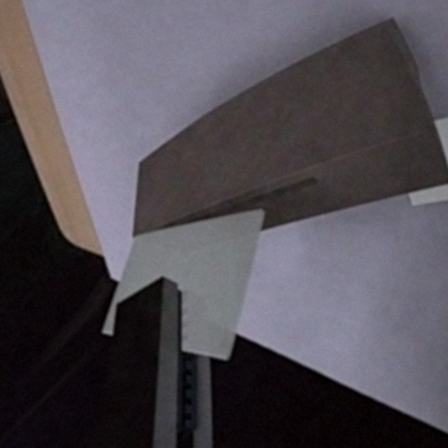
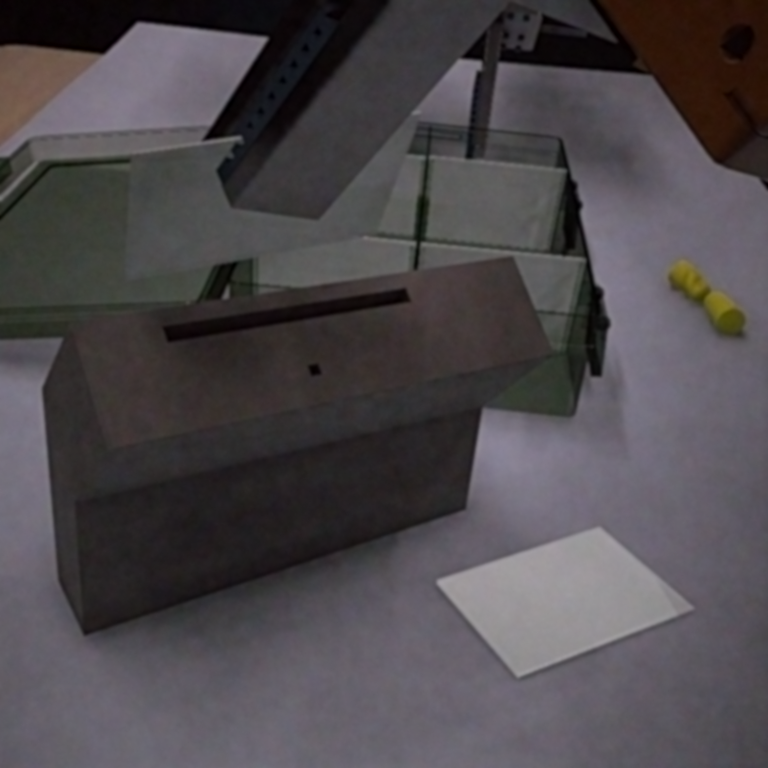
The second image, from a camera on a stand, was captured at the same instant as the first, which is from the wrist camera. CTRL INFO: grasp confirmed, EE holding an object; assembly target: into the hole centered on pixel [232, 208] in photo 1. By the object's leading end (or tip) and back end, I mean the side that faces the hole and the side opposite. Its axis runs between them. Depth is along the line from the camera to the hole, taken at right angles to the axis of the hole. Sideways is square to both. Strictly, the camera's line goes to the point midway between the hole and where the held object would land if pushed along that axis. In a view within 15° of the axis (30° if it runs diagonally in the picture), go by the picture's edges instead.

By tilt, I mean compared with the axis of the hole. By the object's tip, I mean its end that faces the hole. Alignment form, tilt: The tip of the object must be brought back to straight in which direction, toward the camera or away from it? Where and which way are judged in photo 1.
The tip must be brought back 3° toward the camera.
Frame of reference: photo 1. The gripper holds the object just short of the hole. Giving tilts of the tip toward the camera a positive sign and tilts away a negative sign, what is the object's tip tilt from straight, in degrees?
-3°
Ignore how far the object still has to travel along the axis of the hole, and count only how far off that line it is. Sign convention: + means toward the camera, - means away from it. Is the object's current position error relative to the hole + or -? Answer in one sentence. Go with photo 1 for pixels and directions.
The error is +.
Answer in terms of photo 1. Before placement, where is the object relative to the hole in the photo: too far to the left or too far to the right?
It's too far to the left.
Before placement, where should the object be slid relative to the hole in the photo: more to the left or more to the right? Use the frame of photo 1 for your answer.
It should be slid more to the right.
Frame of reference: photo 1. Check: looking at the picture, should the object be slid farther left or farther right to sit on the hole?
Farther right
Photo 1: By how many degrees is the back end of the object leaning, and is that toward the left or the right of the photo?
12°, toward the left.
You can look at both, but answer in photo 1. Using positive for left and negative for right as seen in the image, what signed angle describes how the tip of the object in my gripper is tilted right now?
-12°
